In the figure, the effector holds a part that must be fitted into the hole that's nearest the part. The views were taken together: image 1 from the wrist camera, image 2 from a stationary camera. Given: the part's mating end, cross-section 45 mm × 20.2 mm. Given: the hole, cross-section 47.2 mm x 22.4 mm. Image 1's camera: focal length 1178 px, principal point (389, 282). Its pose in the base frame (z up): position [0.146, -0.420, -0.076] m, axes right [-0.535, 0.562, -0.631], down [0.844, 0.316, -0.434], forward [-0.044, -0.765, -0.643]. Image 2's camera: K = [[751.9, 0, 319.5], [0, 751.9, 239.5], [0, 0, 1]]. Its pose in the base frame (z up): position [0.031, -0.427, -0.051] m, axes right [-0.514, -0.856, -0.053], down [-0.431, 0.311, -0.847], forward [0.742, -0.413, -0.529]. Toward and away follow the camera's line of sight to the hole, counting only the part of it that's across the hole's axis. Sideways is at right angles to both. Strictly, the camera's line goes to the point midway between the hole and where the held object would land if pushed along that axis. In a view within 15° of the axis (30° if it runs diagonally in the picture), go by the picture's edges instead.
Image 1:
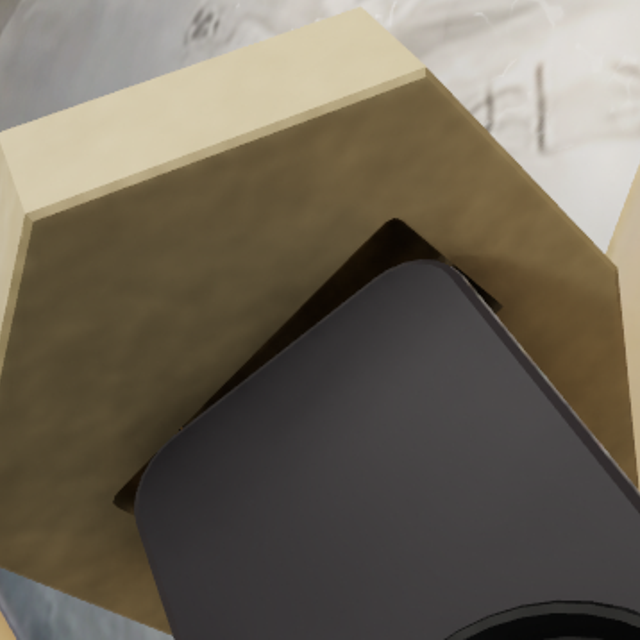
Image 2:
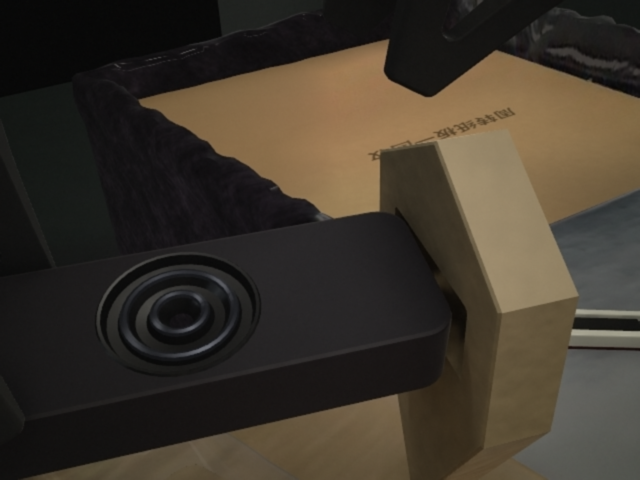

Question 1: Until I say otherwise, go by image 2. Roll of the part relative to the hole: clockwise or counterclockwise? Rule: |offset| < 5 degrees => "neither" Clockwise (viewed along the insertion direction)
Clockwise
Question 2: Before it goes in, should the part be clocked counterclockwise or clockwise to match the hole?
counterclockwise
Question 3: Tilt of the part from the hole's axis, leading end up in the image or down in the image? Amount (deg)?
Down, 1 degree
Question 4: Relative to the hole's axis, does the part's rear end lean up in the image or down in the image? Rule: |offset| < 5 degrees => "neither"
neither
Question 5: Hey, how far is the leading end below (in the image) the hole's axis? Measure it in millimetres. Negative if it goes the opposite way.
+0.5
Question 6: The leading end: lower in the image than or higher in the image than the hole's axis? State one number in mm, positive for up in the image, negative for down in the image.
-0.5
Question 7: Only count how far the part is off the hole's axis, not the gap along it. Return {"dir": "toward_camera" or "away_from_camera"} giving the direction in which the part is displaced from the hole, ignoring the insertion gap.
{"dir": "toward_camera"}
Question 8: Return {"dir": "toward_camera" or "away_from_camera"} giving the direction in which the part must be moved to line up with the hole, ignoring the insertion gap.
{"dir": "away_from_camera"}
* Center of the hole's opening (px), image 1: (310, 402)
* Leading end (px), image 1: (316, 397)
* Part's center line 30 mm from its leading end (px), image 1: (418, 581)
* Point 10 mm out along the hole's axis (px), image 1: (342, 456)
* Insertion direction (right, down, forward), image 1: [-0.40, -0.53, 0.75]
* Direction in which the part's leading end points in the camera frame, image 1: [-0.38, -0.53, 0.76]
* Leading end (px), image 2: (425, 288)
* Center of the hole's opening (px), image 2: (425, 287)
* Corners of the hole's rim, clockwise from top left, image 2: (394, 204), (468, 310), (460, 380), (393, 268)
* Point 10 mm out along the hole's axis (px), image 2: (389, 294)
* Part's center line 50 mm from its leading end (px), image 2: (234, 324)
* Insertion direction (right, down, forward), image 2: [0.96, -0.19, 0.20]
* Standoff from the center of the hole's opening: 0.4 mm
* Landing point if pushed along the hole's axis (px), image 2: (427, 288)
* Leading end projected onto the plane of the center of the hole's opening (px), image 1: (315, 395)
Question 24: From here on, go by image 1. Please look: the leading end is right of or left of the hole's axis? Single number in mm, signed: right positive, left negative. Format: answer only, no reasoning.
+0.8
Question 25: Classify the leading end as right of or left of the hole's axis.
Right
